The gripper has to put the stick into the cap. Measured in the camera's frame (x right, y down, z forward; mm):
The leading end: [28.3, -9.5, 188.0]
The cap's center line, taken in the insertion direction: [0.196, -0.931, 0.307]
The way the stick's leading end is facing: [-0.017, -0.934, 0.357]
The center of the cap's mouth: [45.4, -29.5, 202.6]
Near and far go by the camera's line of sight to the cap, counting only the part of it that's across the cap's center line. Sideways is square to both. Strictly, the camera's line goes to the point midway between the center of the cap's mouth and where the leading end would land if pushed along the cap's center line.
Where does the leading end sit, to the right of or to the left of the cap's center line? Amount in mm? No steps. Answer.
left, 11.1 mm

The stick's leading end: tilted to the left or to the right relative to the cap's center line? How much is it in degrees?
left, 12 deg

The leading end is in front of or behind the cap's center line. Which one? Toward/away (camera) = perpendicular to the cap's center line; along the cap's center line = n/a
in front

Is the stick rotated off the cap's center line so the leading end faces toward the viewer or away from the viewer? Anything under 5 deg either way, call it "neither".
neither
